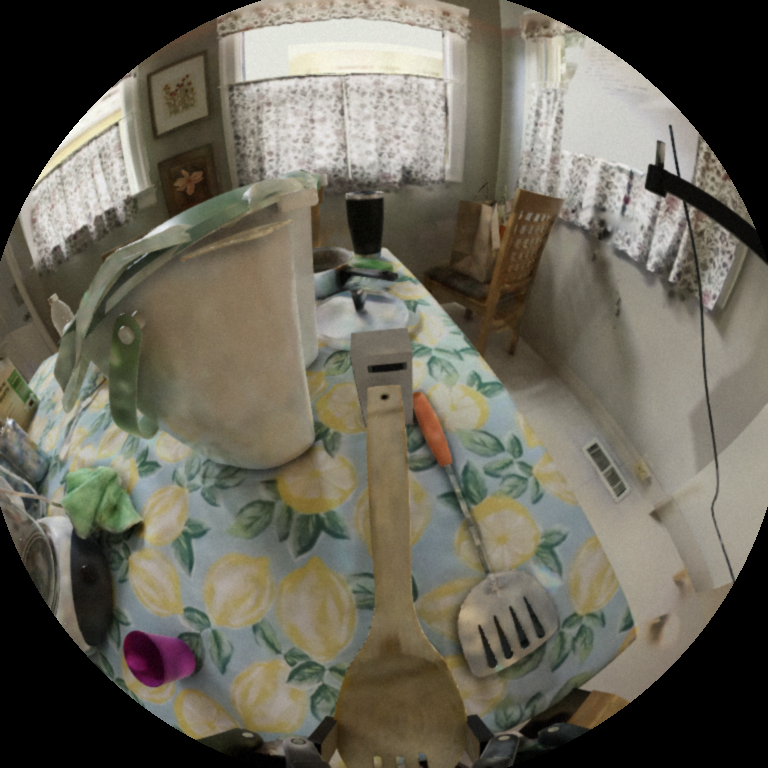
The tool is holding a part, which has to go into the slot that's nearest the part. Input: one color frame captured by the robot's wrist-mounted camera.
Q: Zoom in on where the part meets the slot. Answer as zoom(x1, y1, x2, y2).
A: zoom(330, 330, 480, 480)
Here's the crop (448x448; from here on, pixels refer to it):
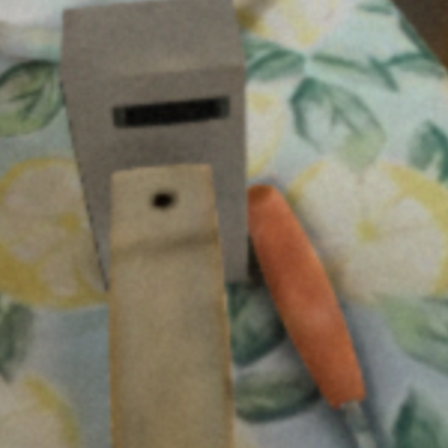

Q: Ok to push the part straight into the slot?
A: No. Tilt the part's back end 2 degrees farther from the camera, pivoting on its leading end. Move the part 4 mm right and 2 mm closer to the camera. Then push it straight in.
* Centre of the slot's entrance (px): [171, 113]
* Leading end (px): [160, 172]
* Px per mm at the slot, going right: 3.6
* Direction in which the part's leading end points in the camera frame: [-0.04, -0.70, 0.72]
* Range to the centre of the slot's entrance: 23.4 cm
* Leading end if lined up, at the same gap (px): [176, 165]
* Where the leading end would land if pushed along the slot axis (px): [156, 120]
